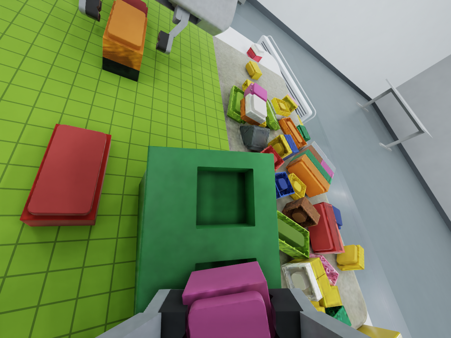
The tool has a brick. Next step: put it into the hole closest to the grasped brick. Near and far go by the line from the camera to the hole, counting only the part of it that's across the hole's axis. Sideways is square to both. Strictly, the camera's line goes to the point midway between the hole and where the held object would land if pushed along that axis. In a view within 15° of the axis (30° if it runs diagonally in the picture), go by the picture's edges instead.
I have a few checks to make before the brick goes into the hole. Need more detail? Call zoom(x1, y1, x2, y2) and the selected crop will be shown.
zoom(130, 188, 280, 338)
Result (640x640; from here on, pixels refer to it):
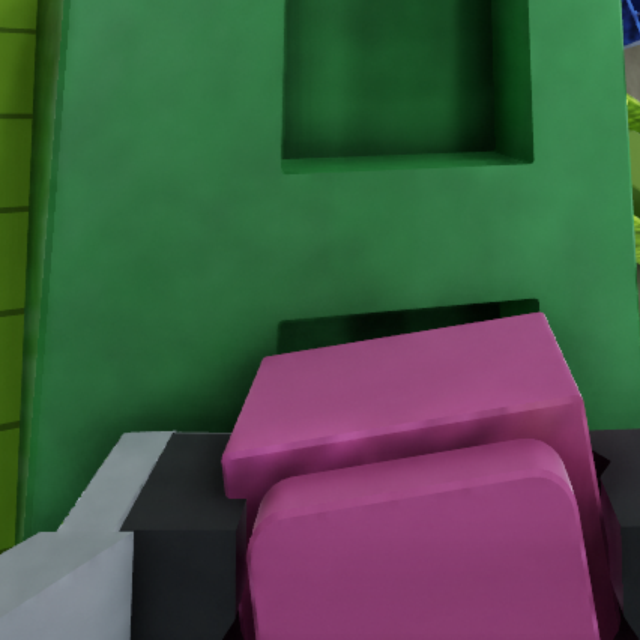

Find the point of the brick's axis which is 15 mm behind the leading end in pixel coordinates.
(429, 590)

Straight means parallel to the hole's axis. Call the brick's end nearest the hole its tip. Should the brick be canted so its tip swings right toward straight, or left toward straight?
Left

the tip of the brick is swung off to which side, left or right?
right

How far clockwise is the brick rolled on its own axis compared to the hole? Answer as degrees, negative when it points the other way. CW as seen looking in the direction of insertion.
-9

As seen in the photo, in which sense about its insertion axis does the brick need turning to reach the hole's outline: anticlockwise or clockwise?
clockwise

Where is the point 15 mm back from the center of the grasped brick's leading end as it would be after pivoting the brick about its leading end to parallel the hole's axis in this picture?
(469, 576)

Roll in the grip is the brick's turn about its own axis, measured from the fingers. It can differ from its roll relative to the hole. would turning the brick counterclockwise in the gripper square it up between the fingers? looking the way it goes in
no

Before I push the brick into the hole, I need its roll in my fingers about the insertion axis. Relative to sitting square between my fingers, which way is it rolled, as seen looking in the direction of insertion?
Counterclockwise

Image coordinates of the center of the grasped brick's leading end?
(425, 486)

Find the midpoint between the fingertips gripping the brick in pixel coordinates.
(424, 496)

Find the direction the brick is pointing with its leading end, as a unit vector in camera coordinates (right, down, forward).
[0.00, 0.12, 0.99]

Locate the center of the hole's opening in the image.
(415, 458)

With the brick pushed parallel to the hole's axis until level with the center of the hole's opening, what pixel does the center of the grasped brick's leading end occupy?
(412, 458)
